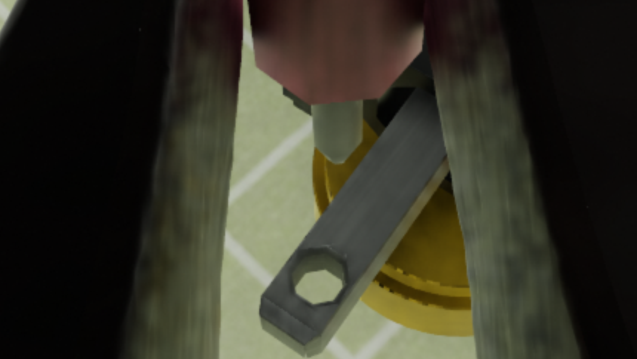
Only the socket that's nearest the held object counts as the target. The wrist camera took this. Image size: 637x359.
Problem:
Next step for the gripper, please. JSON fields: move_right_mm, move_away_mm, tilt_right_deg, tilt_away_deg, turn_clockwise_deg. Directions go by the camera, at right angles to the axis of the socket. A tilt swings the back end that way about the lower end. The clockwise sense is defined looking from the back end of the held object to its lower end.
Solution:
{"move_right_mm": -2.8, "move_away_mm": -3.3, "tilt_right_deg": 0, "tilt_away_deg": 1, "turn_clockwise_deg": 0}

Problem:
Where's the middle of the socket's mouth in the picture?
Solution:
(318, 276)

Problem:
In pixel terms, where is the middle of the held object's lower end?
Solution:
(337, 155)

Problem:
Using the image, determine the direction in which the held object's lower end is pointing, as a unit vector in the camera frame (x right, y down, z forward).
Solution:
[0.02, 0.54, 0.84]

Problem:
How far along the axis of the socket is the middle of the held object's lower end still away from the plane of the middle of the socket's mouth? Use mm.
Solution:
26.6 mm

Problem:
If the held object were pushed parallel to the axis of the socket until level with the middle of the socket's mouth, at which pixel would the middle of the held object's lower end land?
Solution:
(339, 250)

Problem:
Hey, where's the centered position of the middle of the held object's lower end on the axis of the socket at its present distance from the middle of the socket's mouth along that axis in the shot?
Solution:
(313, 184)
